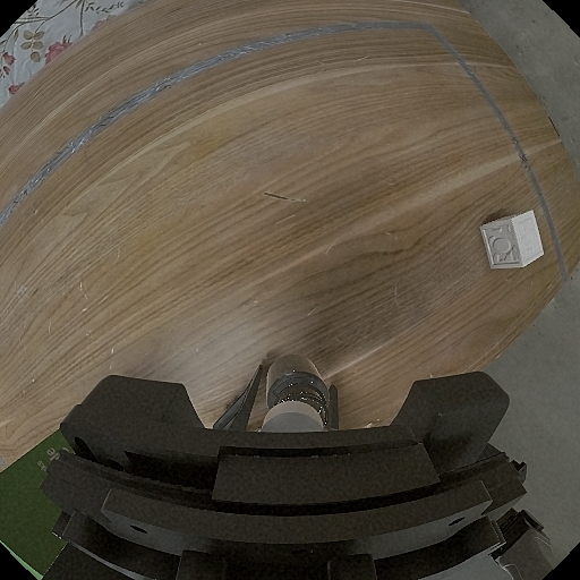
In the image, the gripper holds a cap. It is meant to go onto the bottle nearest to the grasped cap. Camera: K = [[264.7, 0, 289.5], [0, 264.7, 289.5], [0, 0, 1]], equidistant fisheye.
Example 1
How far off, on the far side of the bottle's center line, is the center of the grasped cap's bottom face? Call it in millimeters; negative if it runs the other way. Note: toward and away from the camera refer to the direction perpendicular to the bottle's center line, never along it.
2.2
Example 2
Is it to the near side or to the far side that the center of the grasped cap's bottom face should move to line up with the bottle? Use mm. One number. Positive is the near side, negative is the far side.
2.2
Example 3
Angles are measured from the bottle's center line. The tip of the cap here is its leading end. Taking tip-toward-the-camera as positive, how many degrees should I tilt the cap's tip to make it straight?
7 degrees
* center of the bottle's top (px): (303, 419)
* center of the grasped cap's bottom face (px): (292, 427)
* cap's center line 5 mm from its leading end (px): (292, 431)
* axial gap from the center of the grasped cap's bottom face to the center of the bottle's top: 3.7 mm
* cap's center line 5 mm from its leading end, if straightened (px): (293, 431)
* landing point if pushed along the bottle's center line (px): (292, 424)
